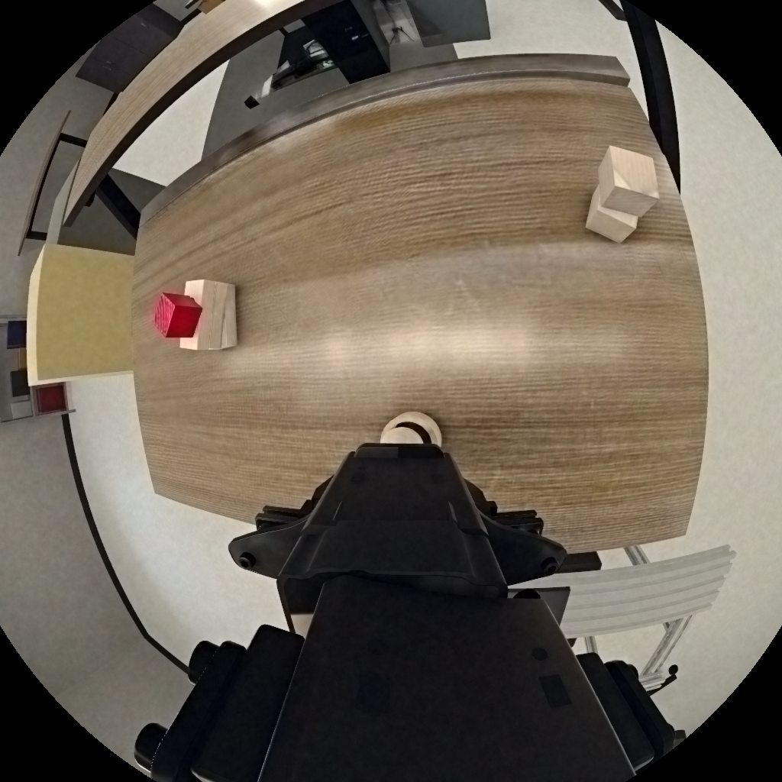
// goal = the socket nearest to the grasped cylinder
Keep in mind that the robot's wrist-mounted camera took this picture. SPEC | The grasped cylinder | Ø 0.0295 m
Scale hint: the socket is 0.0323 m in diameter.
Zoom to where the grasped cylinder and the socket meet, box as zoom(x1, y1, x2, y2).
zoom(340, 410, 450, 520)
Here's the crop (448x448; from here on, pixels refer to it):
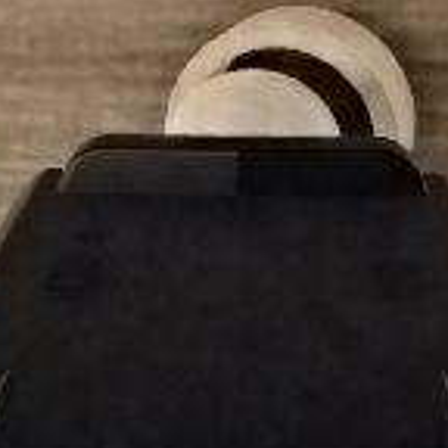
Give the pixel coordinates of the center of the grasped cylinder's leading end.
[252, 156]
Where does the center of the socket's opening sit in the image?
[279, 142]
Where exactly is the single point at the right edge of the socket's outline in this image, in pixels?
[375, 149]
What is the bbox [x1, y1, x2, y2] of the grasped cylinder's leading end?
[162, 68, 342, 240]
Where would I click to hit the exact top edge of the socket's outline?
[281, 47]
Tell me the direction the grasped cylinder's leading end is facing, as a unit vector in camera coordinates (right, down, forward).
[0.04, -0.10, 0.99]
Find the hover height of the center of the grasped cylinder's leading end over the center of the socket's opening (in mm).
7.2
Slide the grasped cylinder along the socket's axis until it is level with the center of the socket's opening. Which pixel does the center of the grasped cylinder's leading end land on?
[264, 144]
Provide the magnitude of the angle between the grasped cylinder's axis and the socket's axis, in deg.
16
